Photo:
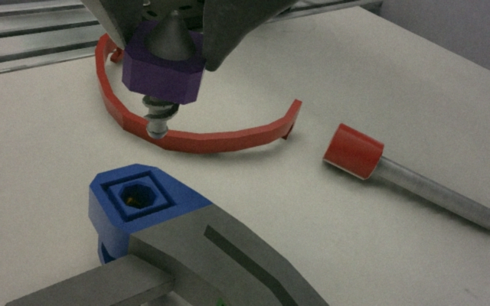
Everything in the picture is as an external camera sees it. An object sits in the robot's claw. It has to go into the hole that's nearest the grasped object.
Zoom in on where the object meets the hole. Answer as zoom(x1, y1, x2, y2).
zoom(10, 0, 260, 250)
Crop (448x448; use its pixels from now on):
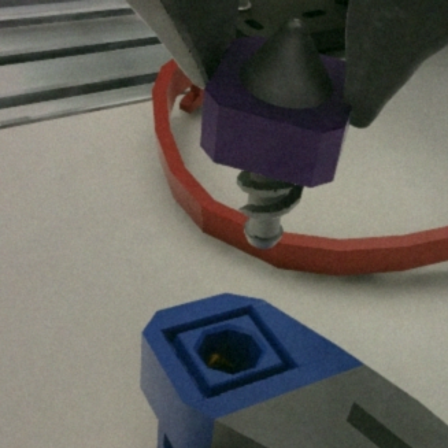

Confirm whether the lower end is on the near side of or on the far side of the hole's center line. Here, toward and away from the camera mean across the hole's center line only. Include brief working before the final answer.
Lower end at (262,239), hole at (230,348)
Gap along the axis ≈ 26.1 mm
Pushed straight in, it lands at (247,342)
Its miss has a component of 7.8 px to the far side
Scale that way ≈ 3.49 px/mm
Offset = 7.8 / 3.49 = 2.2 mm
Answer: Far side

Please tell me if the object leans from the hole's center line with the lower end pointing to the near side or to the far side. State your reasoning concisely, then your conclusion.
Lower end at (262,239)
30 mm back along its center line: (283,103)
If it were straight, that would be at (283,90)
The difference has a component of 11.1 px to the near side
At about 2.85 px/mm, that's 11.1 / 2.85 = 3.9 mm
Its back end leans asin(3.9 / 30) = 7° that way, so its lower end points to the far side
Answer: Far side

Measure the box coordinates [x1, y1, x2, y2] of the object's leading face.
[244, 228, 279, 252]

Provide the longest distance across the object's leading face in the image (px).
35 px

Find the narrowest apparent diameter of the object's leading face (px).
24 px
